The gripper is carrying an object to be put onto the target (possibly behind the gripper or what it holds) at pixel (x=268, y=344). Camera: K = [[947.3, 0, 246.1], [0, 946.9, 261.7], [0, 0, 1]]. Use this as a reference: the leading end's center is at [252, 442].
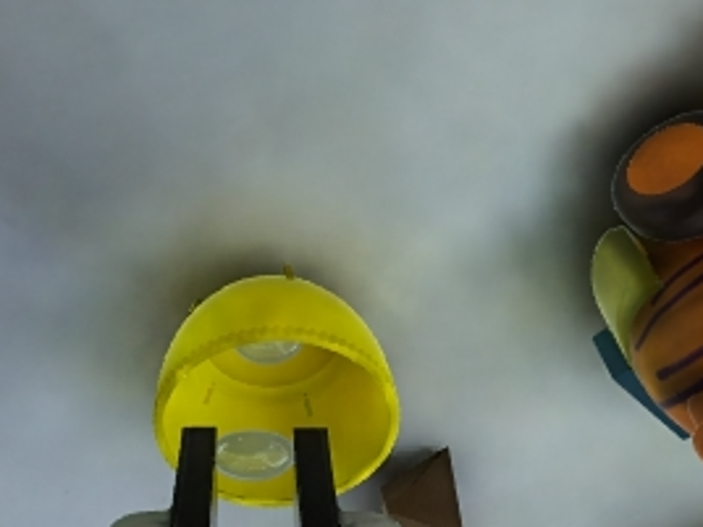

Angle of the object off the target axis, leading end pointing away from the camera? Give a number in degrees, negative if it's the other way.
-25

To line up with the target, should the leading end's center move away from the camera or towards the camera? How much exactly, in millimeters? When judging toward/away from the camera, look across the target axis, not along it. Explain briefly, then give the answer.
Leading end at [252, 442], target at [268, 344]
Gap along the axis ≈ 39.5 mm
Pushed straight on, it lands at [248, 325]
Its miss has a component of 20.1 px towards the camera
Scale that way ≈ 3.04 px/mm
Offset = 20.1 / 3.04 = 6.6 mm
Answer: away, 6.6 mm

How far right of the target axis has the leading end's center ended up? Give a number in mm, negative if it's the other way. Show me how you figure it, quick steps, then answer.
Leading end at [252, 442], target at [268, 344]
Gap along the axis ≈ 39.5 mm
Pushed straight on, it lands at [248, 325]
Its miss has a component of 18.9 px left
Scale that way ≈ 3.97 px/mm
Offset = 18.9 / 3.97 = 4.8 mm
Answer: -4.8
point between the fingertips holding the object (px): [253, 466]
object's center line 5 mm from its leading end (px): [252, 465]
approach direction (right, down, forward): [-0.02, -0.59, 0.81]
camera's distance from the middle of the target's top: 24.1 cm
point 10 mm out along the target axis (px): [270, 371]
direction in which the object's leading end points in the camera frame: [-0.01, -0.87, 0.49]
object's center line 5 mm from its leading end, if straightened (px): [252, 460]
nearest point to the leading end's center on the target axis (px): [274, 462]
